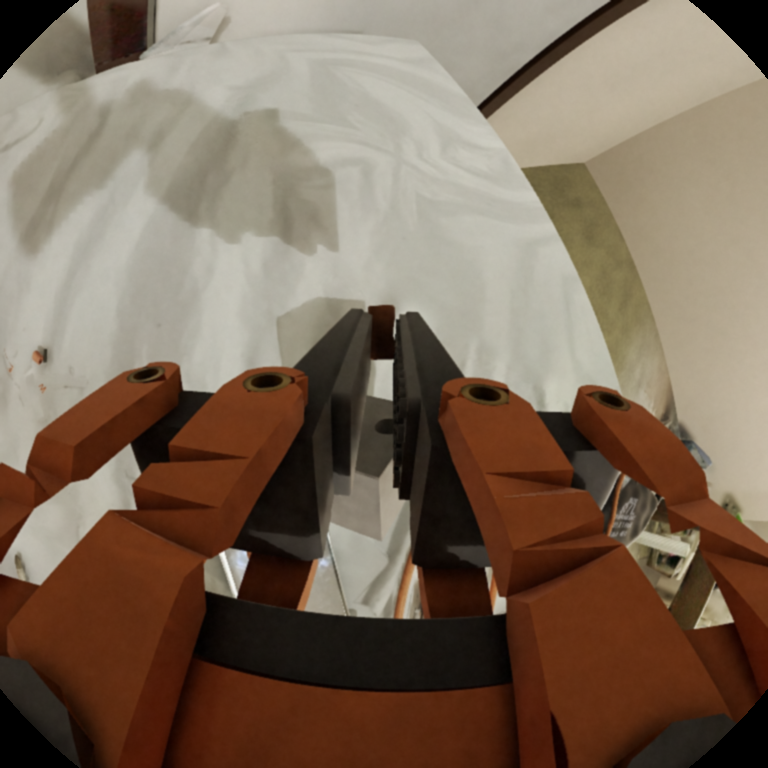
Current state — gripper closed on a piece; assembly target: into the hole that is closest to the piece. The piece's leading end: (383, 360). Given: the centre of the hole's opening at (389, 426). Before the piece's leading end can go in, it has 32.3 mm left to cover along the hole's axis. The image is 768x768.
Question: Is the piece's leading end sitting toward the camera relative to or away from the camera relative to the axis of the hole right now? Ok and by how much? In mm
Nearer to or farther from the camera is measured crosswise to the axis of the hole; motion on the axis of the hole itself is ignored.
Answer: 9.1 mm toward

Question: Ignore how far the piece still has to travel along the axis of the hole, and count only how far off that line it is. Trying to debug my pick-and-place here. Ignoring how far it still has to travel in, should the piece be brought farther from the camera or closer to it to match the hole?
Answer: Farther

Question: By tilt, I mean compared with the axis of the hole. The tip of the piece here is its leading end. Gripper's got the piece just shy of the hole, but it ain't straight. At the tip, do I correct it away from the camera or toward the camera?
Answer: Away

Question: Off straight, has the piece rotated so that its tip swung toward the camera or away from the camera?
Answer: Toward the camera

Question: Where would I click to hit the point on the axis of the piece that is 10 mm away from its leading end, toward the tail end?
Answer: (382, 329)

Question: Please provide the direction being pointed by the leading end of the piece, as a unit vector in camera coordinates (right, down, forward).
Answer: [0.03, 0.98, 0.21]

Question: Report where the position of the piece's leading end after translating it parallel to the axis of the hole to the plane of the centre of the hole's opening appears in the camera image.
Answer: (385, 440)
